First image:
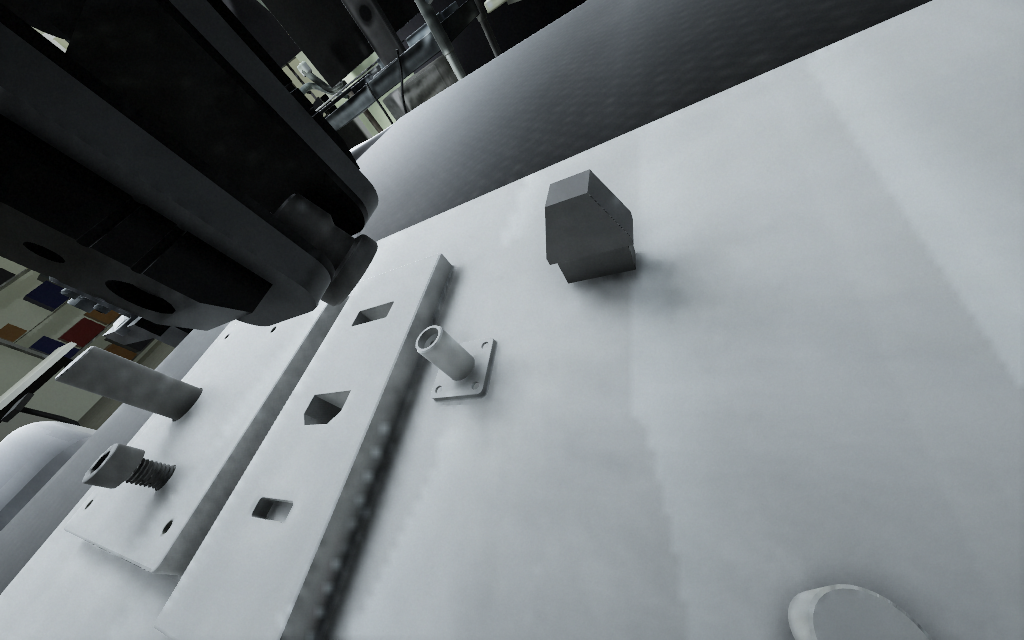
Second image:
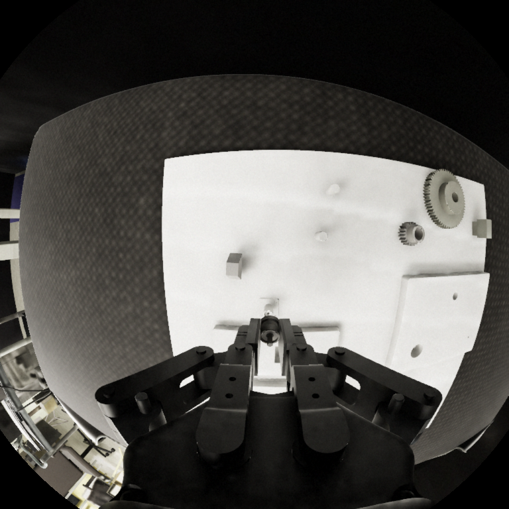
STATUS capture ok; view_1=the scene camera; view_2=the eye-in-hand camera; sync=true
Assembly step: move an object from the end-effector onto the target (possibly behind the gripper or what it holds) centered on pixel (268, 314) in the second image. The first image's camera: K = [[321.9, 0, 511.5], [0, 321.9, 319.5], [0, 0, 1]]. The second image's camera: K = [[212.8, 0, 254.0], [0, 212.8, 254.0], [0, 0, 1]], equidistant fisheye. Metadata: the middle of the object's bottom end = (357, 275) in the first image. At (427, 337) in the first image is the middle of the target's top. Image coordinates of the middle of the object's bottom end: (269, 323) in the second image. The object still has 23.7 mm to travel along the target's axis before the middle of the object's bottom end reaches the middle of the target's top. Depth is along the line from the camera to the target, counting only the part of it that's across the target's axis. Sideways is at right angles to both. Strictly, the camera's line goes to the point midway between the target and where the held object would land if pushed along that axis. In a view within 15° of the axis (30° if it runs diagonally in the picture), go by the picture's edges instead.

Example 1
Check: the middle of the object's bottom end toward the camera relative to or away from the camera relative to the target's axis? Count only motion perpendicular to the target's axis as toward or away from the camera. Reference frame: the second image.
toward

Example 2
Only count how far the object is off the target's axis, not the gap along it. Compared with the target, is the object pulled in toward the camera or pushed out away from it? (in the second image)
Pulled in

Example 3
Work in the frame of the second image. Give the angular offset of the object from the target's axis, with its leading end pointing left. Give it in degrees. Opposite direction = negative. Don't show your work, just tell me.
3

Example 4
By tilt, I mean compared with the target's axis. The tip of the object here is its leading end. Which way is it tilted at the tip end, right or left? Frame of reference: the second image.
left

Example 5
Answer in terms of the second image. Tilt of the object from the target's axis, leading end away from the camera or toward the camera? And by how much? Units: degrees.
toward, 16°

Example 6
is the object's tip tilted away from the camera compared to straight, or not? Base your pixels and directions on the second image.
no
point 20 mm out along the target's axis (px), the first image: (365, 284)
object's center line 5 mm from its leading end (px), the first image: (331, 259)
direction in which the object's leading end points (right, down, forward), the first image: [0.69, 0.49, 0.53]
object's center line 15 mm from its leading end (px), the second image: (269, 337)
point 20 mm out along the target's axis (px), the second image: (267, 324)
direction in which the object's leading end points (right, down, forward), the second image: [0.05, -0.36, 0.93]
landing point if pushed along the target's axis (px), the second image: (270, 311)
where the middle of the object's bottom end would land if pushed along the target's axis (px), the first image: (434, 341)

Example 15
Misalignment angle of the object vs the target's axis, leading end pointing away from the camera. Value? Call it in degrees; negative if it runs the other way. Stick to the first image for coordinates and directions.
-12
